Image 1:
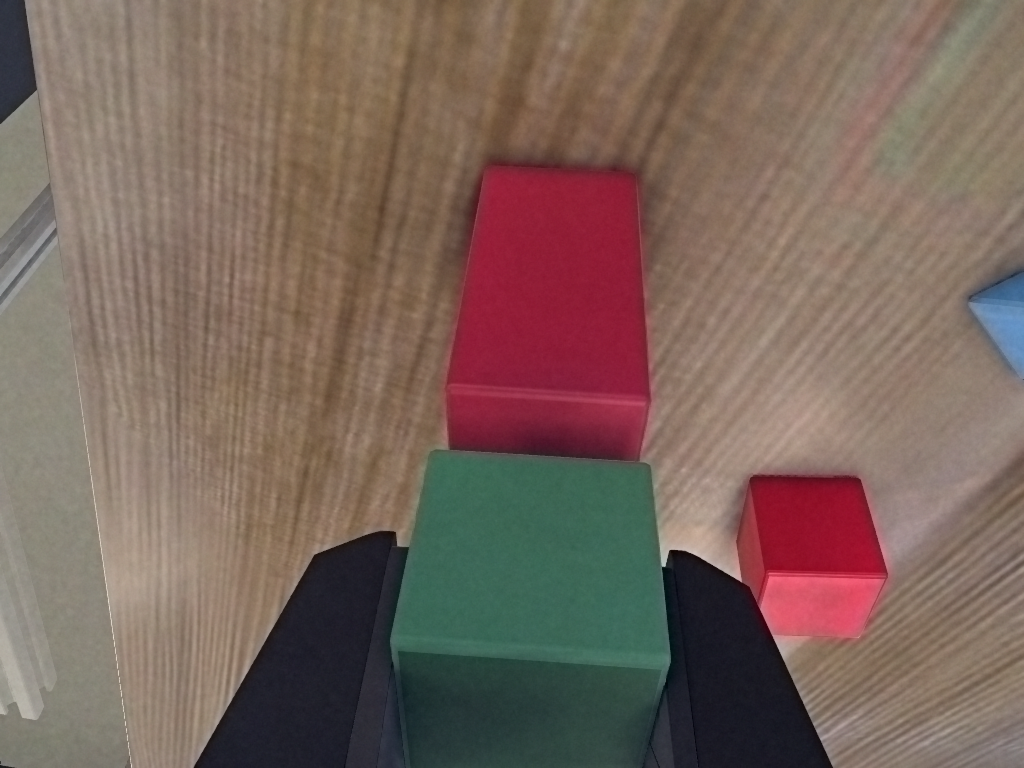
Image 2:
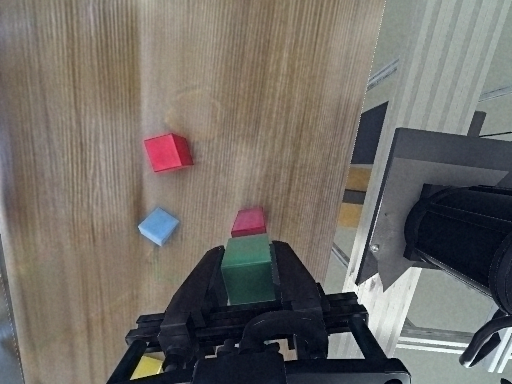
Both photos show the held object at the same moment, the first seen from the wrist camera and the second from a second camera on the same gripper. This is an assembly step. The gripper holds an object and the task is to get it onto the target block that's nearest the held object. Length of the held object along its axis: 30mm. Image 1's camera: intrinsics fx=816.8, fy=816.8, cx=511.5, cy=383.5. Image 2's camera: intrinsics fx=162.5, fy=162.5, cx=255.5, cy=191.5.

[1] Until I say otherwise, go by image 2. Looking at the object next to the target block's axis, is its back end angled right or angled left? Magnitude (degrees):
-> 1 degree right
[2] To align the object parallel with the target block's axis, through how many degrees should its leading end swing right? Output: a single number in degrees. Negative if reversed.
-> 1
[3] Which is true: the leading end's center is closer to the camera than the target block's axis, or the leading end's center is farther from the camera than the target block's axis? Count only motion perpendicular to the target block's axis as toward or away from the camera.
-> closer
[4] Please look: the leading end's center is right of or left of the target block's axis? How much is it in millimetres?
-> 0.4 mm right
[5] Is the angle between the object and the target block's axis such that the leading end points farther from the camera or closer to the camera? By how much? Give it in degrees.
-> 6 degrees closer
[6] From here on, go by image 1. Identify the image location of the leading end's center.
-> [535, 526]
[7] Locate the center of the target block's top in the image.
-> [543, 462]
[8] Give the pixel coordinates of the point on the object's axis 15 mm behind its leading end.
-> [530, 616]
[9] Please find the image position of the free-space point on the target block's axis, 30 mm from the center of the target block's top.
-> [532, 648]
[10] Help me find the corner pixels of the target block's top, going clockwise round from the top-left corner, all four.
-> [442, 388], [653, 401], [629, 525], [450, 513]
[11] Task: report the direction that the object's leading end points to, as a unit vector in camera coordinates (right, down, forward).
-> [0.06, -0.62, 0.78]
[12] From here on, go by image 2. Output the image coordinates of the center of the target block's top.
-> [250, 245]
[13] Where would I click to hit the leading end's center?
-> [250, 251]
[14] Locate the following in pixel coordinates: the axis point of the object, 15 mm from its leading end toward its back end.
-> [250, 266]
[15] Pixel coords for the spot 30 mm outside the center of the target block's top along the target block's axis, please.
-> [249, 269]
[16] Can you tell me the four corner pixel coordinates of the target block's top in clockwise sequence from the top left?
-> [230, 231], [265, 226], [270, 259], [236, 264]
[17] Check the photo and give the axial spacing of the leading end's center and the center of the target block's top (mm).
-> 11.1
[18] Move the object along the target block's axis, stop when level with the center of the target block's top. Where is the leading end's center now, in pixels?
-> [251, 244]
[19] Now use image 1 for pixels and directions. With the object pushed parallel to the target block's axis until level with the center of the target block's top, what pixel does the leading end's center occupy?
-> [539, 465]
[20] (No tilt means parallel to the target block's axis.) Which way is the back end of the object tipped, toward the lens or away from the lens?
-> Toward the lens
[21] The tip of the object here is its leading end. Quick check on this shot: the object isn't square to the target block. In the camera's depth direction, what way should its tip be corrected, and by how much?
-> Toward the camera, 6°
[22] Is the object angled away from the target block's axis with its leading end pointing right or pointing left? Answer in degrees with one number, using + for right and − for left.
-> 0
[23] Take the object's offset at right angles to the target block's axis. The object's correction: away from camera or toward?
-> Toward the camera.
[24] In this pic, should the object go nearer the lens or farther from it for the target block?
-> Nearer
